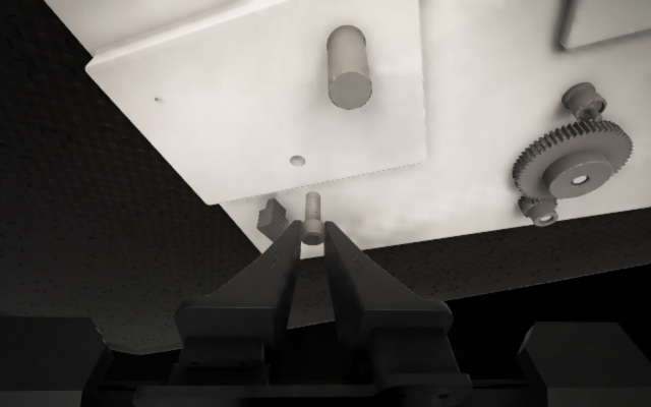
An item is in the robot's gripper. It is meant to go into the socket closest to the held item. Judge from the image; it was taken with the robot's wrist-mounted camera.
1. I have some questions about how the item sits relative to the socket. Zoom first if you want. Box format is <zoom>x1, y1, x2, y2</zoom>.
<zoom>250, 120, 370, 240</zoom>
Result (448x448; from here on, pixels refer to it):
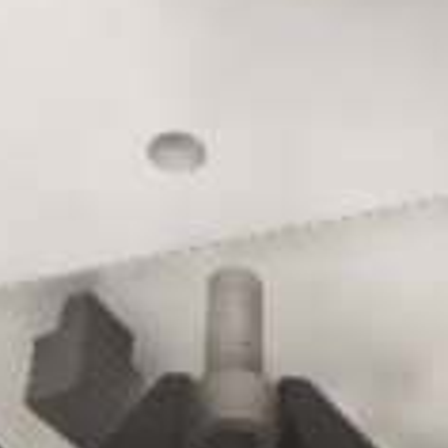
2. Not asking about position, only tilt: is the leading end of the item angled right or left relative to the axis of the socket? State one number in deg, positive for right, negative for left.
-1
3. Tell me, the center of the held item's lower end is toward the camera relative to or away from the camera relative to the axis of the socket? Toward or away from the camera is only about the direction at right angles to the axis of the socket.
Away
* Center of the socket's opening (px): [177, 154]
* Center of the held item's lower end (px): [235, 284]
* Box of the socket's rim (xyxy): [149, 133, 205, 174]
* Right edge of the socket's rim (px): [205, 155]
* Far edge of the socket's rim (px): [176, 174]
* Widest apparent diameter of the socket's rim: 56 px
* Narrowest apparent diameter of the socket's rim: 41 px
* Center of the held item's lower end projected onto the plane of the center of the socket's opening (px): [238, 166]
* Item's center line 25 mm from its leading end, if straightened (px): [231, 424]
